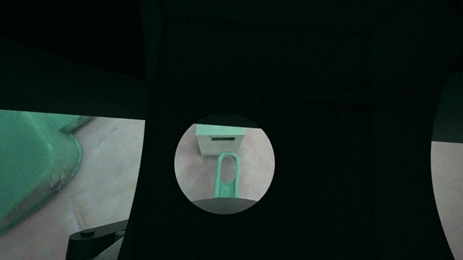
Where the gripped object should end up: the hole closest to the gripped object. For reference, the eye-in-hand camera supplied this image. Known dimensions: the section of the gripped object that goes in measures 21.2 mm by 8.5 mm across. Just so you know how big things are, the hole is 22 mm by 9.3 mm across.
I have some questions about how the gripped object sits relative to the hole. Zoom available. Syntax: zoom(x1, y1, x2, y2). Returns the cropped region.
zoom(180, 100, 280, 200)
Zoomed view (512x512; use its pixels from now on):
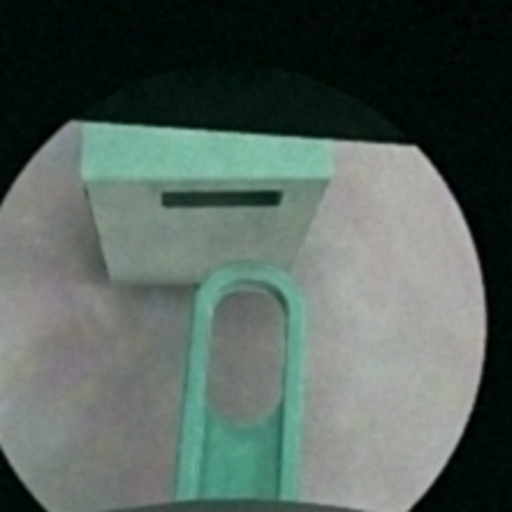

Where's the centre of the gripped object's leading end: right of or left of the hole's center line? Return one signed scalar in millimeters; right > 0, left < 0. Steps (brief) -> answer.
Leading end at (252, 264), hole at (221, 199)
Gap along the axis ≈ 10.1 mm
Pushed straight in, it lands at (250, 213)
Its miss has a component of 28.3 px right
Scale that way ≈ 5.37 px/mm
Offset = 28.3 / 5.37 = 5.3 mm
Answer: 5.3

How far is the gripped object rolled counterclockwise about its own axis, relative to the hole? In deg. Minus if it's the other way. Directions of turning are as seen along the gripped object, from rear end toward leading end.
2

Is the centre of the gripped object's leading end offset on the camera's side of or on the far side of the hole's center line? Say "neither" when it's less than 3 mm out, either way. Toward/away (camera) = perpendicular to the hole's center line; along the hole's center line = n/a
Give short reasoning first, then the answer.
Leading end at (252, 264), hole at (221, 199)
Gap along the axis ≈ 10.1 mm
Pushed straight in, it lands at (250, 213)
Its miss has a component of 14.8 px away from the camera
Scale that way ≈ 1.64 px/mm
Offset = 14.8 / 1.64 = 9.0 mm
Answer: Far side

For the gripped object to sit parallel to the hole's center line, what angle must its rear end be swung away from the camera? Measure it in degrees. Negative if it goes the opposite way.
0

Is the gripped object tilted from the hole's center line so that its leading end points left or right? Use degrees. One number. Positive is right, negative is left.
6

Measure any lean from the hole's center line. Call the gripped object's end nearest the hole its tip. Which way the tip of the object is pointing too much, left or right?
It points too much to the right.

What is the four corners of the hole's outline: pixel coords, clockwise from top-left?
(160, 191), (284, 190), (279, 206), (161, 207)

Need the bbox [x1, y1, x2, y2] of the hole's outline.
[160, 190, 284, 207]

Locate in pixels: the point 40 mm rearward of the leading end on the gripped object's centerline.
(236, 489)

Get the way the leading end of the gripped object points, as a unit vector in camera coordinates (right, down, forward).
[0.06, -0.93, 0.35]

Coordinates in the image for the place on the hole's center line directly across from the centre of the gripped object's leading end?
(222, 253)
